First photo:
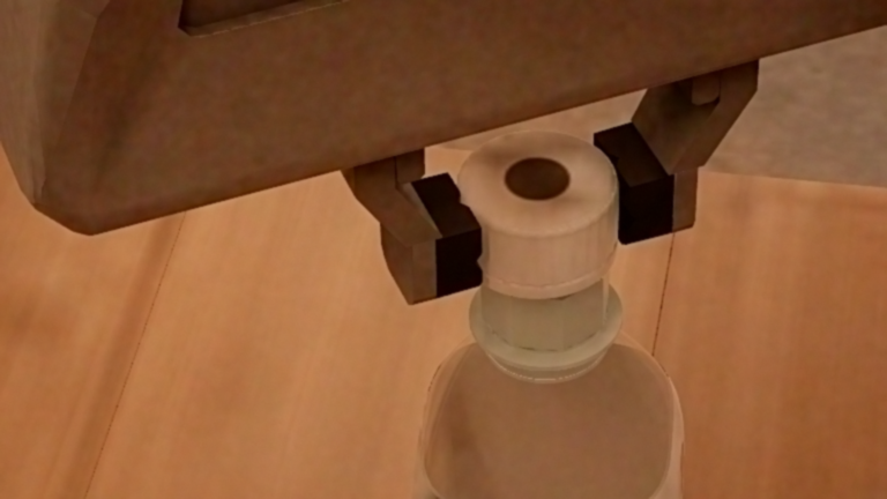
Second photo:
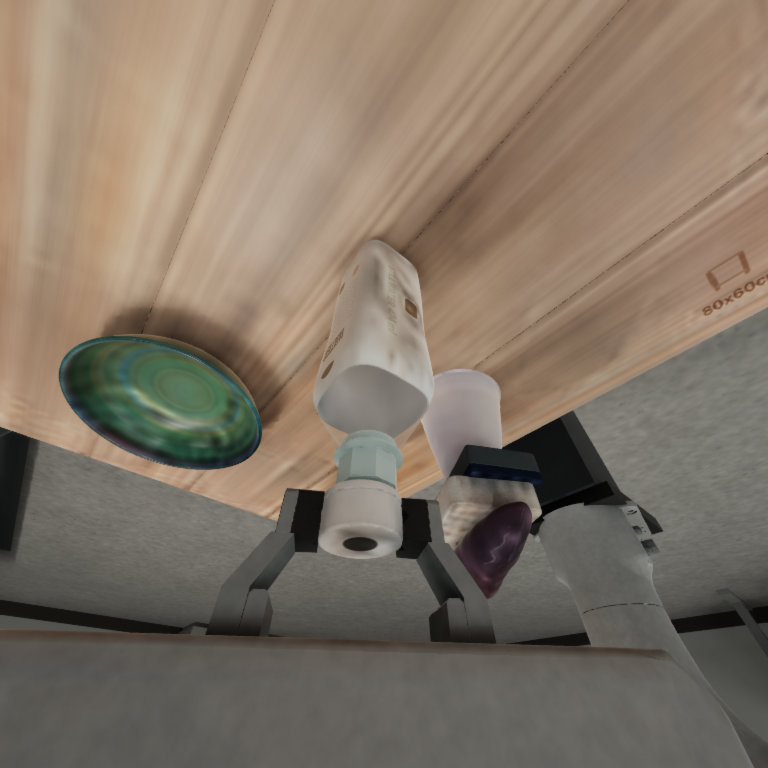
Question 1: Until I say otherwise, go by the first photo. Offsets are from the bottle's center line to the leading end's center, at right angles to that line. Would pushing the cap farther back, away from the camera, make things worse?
No
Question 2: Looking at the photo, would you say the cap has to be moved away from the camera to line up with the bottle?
Yes
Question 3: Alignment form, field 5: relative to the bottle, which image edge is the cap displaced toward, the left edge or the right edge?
Left edge
